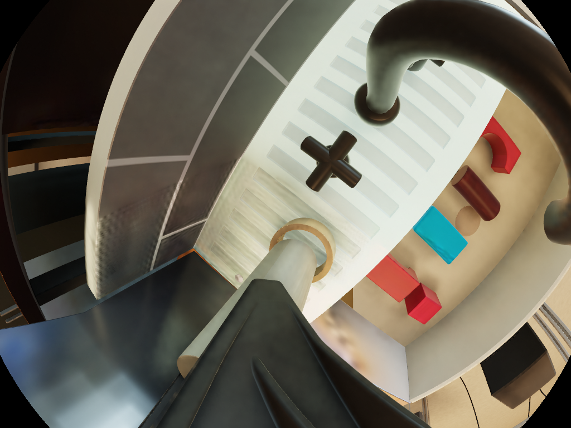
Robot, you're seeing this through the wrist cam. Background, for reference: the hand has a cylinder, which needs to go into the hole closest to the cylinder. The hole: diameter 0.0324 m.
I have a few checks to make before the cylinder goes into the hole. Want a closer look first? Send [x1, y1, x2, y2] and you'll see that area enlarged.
[220, 210, 340, 330]
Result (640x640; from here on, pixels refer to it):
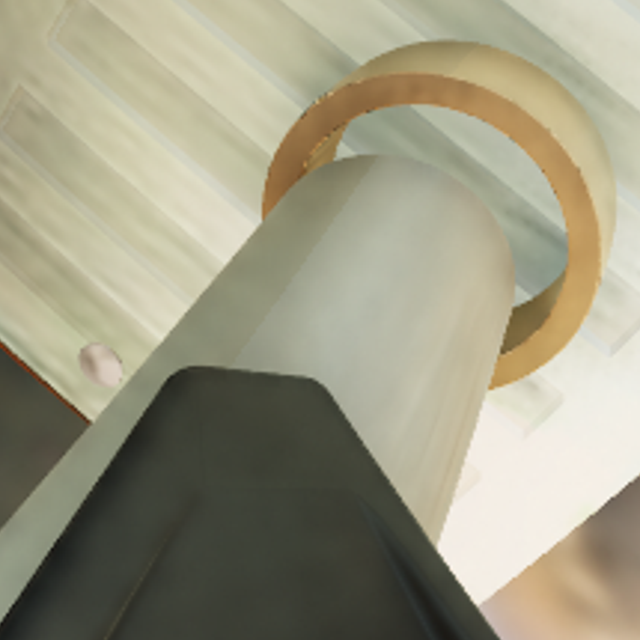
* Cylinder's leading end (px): (387, 273)
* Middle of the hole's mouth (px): (425, 243)
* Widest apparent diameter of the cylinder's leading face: 258 px
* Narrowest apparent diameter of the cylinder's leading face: 223 px
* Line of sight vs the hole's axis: 28°
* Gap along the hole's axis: 4 mm
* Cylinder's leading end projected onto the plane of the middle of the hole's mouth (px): (397, 259)

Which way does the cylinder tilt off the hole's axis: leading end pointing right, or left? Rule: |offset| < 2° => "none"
Left

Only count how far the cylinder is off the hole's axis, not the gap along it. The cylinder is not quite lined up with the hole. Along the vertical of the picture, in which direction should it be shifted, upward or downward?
Upward

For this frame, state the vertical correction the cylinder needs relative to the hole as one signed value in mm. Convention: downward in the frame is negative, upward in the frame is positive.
+3 mm
